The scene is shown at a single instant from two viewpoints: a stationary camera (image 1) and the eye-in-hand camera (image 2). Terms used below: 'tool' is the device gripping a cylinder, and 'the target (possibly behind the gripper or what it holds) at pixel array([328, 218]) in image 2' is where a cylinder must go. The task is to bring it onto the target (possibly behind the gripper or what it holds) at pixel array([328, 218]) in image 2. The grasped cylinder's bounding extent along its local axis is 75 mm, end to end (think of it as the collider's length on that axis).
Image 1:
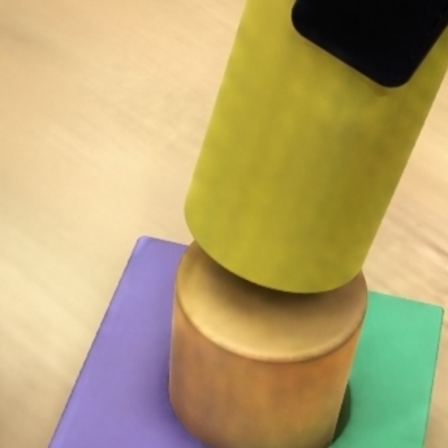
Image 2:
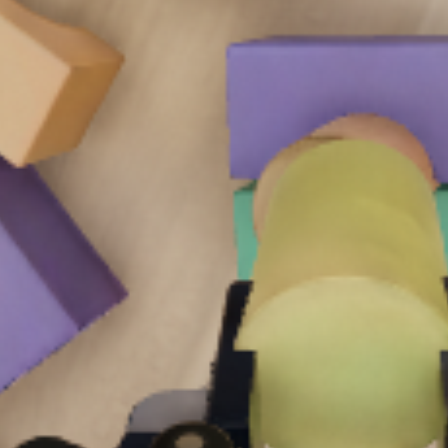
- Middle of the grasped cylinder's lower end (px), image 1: (274, 230)
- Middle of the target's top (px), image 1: (272, 283)
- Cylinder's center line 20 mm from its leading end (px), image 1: (304, 151)
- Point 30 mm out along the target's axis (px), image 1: (289, 179)
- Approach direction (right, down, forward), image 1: [-0.13, 0.63, 0.77]
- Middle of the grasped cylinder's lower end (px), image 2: (352, 217)
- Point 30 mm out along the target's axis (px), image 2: (292, 250)
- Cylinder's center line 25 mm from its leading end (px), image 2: (350, 261)
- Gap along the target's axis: 7.2 mm
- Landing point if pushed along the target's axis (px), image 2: (359, 210)
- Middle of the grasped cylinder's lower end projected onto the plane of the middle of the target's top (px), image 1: (271, 254)

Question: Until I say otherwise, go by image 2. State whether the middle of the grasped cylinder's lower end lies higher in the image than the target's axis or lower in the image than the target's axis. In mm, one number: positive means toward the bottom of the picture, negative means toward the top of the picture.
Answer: -2.4

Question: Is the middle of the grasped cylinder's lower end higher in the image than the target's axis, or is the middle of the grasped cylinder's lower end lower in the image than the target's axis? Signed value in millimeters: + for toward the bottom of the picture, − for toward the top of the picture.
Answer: -2.4

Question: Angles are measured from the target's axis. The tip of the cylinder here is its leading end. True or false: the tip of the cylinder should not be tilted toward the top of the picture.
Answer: True

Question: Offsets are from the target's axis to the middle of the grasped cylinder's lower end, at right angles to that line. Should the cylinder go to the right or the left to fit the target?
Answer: It should go to the left.

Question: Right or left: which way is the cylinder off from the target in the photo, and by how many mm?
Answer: Right, 7.5 mm

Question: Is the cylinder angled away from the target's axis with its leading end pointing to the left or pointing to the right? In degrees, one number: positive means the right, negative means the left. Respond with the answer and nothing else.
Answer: -12

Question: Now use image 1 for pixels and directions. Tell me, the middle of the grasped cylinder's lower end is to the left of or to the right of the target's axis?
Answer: Left

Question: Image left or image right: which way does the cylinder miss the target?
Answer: Image left

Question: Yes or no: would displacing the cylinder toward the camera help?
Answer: Yes

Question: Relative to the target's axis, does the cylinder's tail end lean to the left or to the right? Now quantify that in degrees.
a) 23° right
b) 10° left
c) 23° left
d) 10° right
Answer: d

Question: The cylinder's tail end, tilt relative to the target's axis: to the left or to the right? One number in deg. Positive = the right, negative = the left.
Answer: 10
